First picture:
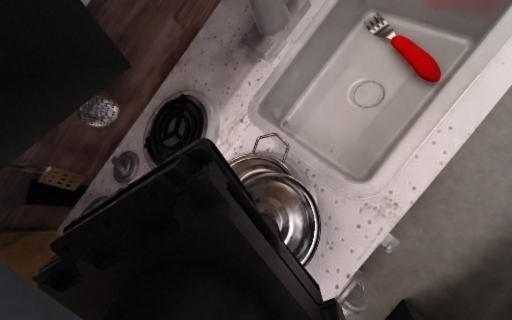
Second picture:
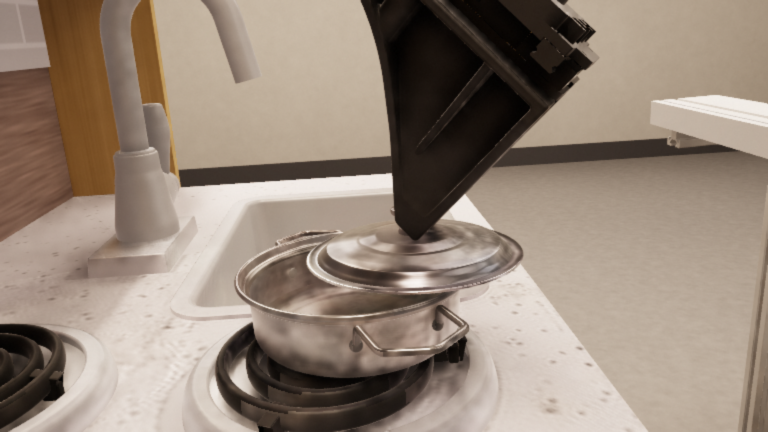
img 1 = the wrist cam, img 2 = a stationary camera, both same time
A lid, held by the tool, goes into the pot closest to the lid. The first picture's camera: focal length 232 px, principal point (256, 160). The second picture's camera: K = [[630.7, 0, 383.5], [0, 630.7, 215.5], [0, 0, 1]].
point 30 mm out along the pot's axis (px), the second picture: (349, 197)
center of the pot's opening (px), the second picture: (353, 265)
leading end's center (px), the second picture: (414, 253)
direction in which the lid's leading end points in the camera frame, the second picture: [0.05, 0.96, 0.26]
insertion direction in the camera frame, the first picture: [0.41, 0.24, 0.88]
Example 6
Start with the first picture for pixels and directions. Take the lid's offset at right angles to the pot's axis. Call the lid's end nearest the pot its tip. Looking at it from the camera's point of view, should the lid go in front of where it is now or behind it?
behind
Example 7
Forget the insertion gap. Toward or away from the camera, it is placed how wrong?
Too much toward the camera
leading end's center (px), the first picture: (267, 222)
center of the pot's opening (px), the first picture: (248, 204)
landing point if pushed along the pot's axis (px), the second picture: (414, 261)
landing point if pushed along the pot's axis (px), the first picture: (268, 222)
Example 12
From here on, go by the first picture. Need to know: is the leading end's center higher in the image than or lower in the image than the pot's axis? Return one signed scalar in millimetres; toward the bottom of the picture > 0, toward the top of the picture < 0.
+14.9
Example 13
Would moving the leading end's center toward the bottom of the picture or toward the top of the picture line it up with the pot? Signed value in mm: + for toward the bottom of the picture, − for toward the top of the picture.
-14.9
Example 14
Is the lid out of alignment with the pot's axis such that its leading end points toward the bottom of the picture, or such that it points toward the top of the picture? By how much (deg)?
1° down
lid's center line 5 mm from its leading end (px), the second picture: (413, 242)
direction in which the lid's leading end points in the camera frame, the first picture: [0.39, 0.25, 0.88]
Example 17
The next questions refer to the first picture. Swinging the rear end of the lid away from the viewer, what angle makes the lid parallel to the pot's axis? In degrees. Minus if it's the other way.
+1
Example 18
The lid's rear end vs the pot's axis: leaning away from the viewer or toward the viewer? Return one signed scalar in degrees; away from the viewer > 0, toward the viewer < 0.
-1
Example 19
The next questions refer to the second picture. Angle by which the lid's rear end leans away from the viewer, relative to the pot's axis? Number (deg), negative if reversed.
+1
